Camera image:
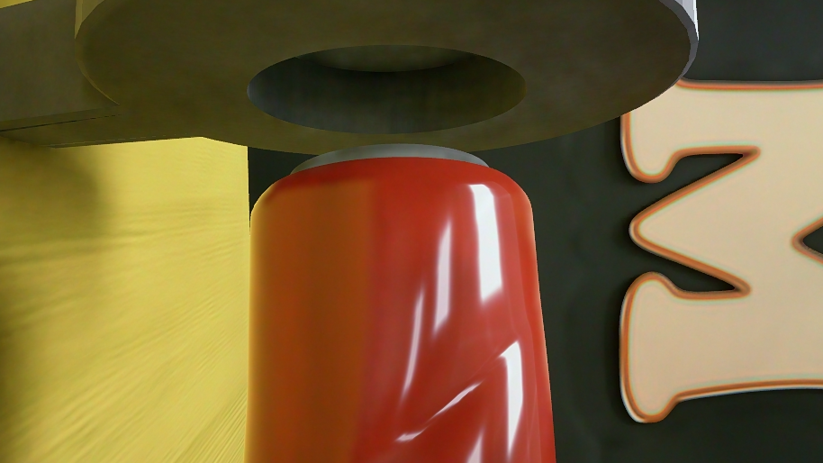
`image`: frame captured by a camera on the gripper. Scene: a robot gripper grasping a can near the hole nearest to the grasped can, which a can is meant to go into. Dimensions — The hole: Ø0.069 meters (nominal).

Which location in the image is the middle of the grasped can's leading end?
(390, 178)
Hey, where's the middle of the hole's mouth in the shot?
(387, 99)
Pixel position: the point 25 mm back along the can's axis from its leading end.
(392, 280)
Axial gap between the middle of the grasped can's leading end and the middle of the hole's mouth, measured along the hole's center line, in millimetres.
21 mm
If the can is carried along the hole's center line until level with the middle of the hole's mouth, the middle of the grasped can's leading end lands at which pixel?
(389, 95)
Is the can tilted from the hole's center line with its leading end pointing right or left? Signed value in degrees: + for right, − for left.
0
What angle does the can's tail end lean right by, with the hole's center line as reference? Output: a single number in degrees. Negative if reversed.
0
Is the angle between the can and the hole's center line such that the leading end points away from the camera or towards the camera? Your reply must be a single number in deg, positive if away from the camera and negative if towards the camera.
8
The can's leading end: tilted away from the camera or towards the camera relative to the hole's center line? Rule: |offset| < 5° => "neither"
away
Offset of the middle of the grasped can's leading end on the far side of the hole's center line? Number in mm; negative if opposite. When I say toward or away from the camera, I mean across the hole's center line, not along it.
-3
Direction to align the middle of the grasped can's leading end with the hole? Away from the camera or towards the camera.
away
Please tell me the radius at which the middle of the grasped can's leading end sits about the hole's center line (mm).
3
